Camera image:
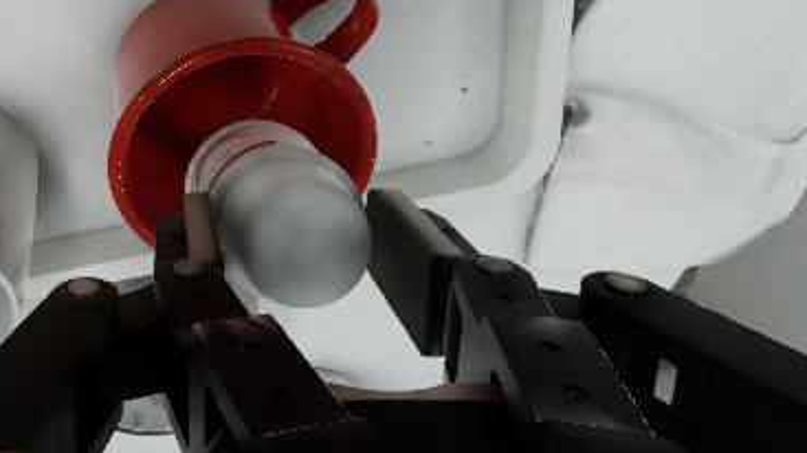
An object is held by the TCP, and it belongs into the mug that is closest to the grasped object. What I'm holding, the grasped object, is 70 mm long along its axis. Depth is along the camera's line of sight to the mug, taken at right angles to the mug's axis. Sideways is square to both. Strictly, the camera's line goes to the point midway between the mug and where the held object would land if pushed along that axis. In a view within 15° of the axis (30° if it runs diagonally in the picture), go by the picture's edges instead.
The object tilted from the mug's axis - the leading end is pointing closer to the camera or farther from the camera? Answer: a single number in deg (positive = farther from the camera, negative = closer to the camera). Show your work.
If it were straight, the object would be seen about 37° from end-on
It's seen about 13° from end-on
Its rear end leans 37 - 13 = 24° closer to the camera, so its leading end points farther from the camera
Answer: 24

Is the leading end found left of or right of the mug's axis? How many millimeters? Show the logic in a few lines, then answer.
Leading end at [256, 190], mug at [244, 167]
Gap along the axis ≈ 13.9 mm
Pushed straight in, it lands at [246, 167]
Its miss has a component of 1.8 px right
Scale that way ≈ 3.01 px/mm
Offset = 1.8 / 3.01 = 0.6 mm
Answer: Right, 0.6 mm

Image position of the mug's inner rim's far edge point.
[282, 254]

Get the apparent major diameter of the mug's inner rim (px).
248 px

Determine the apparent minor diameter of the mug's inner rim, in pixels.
202 px
